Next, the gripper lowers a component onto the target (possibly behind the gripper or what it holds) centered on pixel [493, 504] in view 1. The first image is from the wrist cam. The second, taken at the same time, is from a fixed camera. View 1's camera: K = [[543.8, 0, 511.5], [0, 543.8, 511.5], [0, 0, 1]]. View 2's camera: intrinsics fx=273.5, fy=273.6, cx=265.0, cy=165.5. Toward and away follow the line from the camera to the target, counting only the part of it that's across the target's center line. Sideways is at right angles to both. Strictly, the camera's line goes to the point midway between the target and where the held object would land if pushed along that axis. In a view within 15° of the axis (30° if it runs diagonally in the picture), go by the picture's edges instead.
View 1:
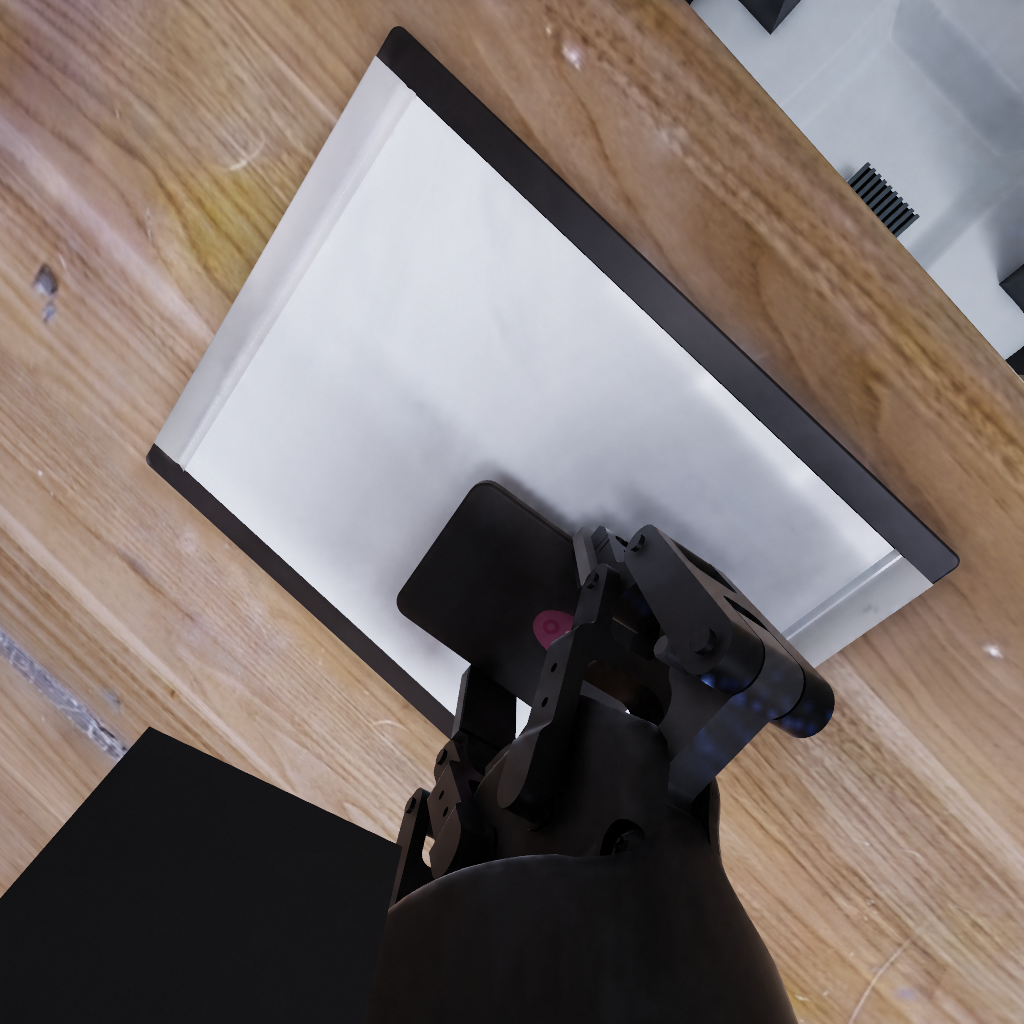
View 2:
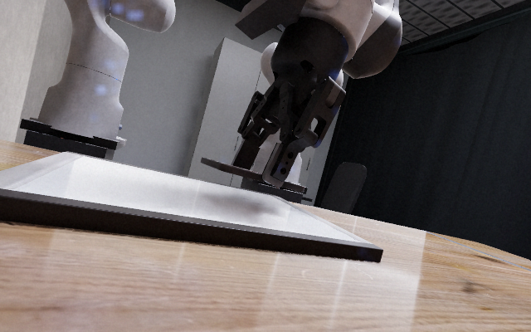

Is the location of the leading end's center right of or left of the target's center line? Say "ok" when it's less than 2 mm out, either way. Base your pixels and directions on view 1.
right
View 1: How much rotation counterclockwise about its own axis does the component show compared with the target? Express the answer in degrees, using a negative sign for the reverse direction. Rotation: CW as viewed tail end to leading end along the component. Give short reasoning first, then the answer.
Across its leading end, its midline runs from [437, 538] to [641, 686]
Matched to the target, that would run from [445, 528] to [631, 695]
So it's rolled about 7° counterclockwise
=> 7
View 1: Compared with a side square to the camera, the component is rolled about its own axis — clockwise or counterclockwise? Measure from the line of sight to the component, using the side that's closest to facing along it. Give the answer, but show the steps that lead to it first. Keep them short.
Across its leading end, its midline runs from [437, 538] to [641, 686]
Square to the camera, that would run from [421, 576] to [664, 651]
So it's rolled about 21° clockwise
=> clockwise
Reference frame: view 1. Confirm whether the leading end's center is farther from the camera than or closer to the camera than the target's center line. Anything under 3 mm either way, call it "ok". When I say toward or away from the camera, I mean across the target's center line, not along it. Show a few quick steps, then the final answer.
View 1: leading end at [539, 613], target at [493, 504]
View 2: leading end at [251, 177], target at [204, 193]
Let g be the gap along the axis, d the offset away from view 1's camera, and s the offset to the right in view 1
s ≈ 38.8 mm
In view 1 it looks 17.6 mm out along the axis: 0.36 g + 0.91 d - 0.22 s = 17.6
In view 2 it looks 27.4 mm out along the axis: 0.99 g - 0.15 d + 0.07 s = 27.4
Solving: g = 27.6 mm, d = 17.8 mm
=> farther
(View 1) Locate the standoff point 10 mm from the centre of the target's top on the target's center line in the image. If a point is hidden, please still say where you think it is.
[487, 510]
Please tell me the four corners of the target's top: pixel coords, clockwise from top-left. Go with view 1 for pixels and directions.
[394, 17], [968, 562], [562, 844], [141, 460]
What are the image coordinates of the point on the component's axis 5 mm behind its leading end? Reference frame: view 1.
[538, 619]
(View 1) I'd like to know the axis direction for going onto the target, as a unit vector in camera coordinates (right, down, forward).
[0.22, -0.27, 0.94]
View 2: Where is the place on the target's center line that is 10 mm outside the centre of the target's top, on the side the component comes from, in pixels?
[206, 184]
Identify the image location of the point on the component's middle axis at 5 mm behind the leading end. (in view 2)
[253, 173]
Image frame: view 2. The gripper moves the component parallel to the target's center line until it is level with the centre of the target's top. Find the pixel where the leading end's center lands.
[244, 203]
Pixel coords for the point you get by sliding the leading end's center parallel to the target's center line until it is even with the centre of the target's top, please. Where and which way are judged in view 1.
[550, 584]
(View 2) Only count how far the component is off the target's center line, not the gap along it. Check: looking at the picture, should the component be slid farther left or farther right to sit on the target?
Farther left
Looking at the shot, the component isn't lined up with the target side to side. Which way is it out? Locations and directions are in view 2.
Right
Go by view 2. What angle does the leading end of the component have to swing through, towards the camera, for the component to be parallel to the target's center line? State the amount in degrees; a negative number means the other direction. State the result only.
-2
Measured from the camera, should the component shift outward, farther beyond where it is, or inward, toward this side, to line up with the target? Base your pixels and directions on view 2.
Inward
